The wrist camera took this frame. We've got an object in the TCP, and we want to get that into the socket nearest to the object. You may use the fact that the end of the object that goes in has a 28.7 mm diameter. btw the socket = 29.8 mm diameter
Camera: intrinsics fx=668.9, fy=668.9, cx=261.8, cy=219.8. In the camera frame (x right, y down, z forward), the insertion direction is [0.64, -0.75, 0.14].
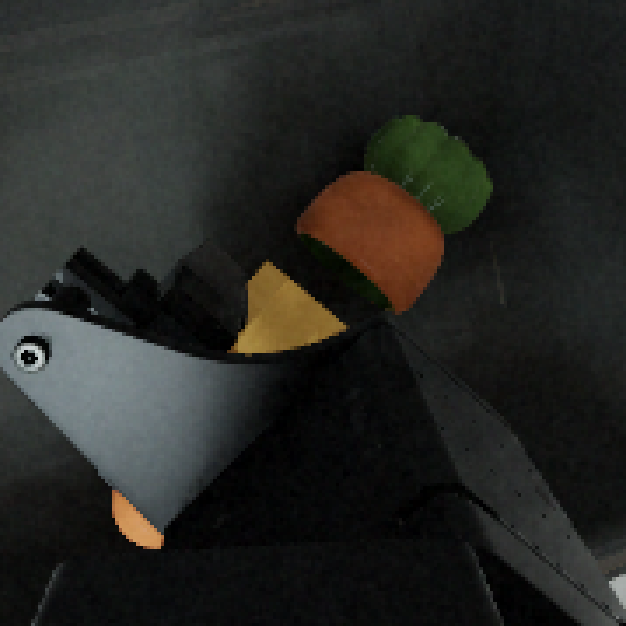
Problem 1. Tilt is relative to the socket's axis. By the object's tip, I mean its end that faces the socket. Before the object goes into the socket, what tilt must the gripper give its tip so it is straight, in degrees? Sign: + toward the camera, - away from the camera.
-6°
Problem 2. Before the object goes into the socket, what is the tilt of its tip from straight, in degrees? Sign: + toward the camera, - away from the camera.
+6°
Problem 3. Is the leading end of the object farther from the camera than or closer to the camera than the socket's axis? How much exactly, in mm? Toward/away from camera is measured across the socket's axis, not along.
Unclear from this view: probably between 30.0 mm closer and 7.0 mm closer. A closer look or another angle would help.
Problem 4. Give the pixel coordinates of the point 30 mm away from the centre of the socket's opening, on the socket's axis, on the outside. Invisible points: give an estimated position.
[270, 362]
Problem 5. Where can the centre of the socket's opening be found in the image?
[345, 271]
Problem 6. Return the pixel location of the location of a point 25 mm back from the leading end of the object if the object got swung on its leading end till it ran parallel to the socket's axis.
[248, 387]
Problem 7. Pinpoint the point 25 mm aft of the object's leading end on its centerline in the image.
[249, 387]
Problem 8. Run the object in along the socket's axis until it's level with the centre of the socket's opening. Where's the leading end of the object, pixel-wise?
[351, 262]
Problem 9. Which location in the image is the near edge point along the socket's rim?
[352, 263]
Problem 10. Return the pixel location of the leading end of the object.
[318, 302]
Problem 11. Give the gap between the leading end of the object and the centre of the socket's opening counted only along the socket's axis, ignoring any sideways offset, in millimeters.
12.4
